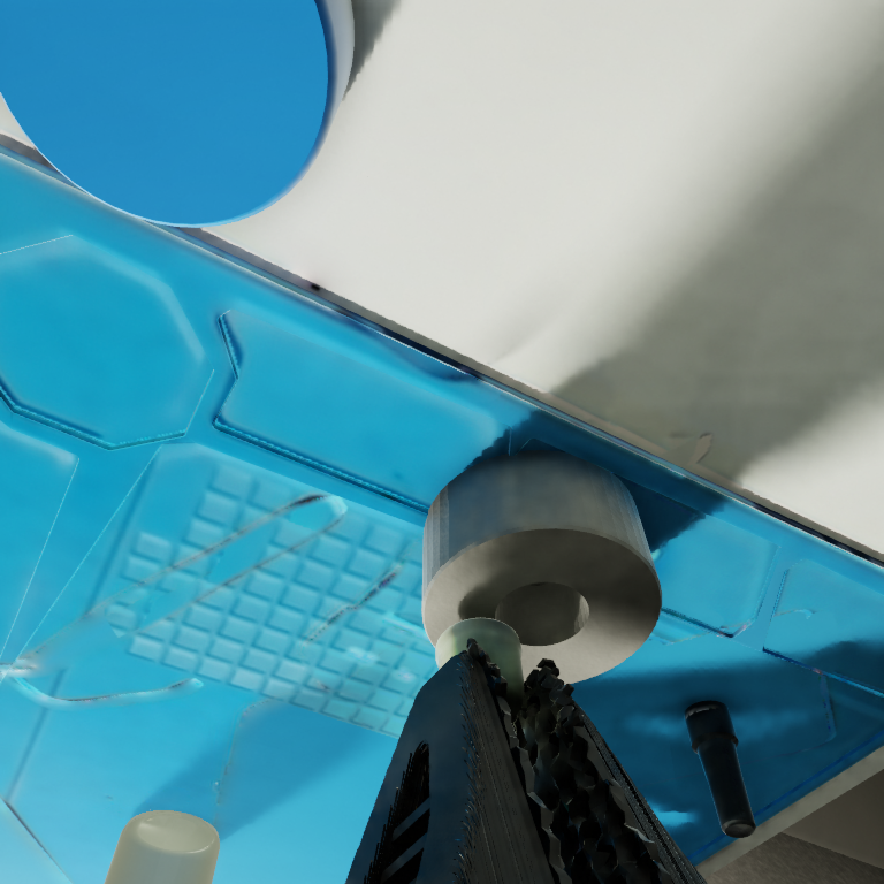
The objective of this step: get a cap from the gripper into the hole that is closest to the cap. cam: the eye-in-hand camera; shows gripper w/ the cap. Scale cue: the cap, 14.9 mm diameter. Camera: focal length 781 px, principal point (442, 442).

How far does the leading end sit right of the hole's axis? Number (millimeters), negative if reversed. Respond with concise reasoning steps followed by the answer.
Leading end at (477, 648), hole at (541, 615)
Gap along the axis ≈ 4.6 mm
Pushed straight in, it lands at (476, 627)
Its miss has a component of 65.8 px left
Scale that way ≈ 5.71 px/mm
Offset = 65.8 / 5.71 = 11.5 mm
Final answer: -11.5
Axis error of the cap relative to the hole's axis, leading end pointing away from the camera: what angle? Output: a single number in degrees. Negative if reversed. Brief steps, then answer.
Leading end at (477, 648)
10 mm back along its center line: (483, 695)
If it were straight, that would be at (480, 698)
The difference has a component of 2.7 px toward the camera
At about 3.78 px/mm, that's 2.7 / 3.78 = 0.7 mm
Its tail end leans asin(0.7 / 10) = 4° that way, so its leading end points away from the camera
Final answer: 4
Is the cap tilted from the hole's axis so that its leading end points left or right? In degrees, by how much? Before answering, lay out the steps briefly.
Leading end at (477, 648)
10 mm back along its center line: (483, 695)
If it were straight, that would be at (480, 698)
The difference has a component of 2.9 px right
At about 6.19 px/mm, that's 2.9 / 6.19 = 0.5 mm
Its tail end leans asin(0.5 / 10) = 3° that way, so its leading end points left
Final answer: Left, 3°
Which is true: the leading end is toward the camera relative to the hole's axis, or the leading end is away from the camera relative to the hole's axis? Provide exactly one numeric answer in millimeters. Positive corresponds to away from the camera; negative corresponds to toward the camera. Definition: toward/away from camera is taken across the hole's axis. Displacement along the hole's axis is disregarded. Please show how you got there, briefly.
Leading end at (477, 648), hole at (541, 615)
Gap along the axis ≈ 4.6 mm
Pushed straight in, it lands at (476, 627)
Its miss has a component of 7.1 px away from the camera
Scale that way ≈ 3.79 px/mm
Offset = 7.1 / 3.79 = 1.9 mm
Final answer: 1.9
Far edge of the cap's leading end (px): (481, 678)
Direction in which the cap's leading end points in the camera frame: [-0.04, -0.53, 0.85]
